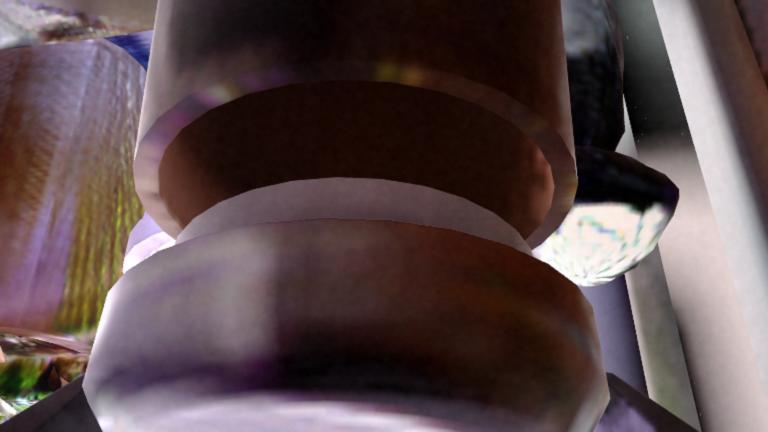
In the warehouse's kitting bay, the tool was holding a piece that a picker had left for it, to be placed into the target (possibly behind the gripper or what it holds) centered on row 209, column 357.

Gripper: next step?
Tilt the piece's back end 5° further from the camera, pivoting on its leading end. Move the piece 5.6 mm nearer to the camera. Then slide it straight in.
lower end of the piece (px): [354, 287]
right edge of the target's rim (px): [548, 214]
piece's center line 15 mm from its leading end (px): [351, 364]
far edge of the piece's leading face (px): [352, 355]
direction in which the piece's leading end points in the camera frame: [0.00, -0.82, 0.57]
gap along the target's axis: 13.3 mm
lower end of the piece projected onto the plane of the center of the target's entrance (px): [356, 223]
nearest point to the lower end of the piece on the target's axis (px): [355, 274]
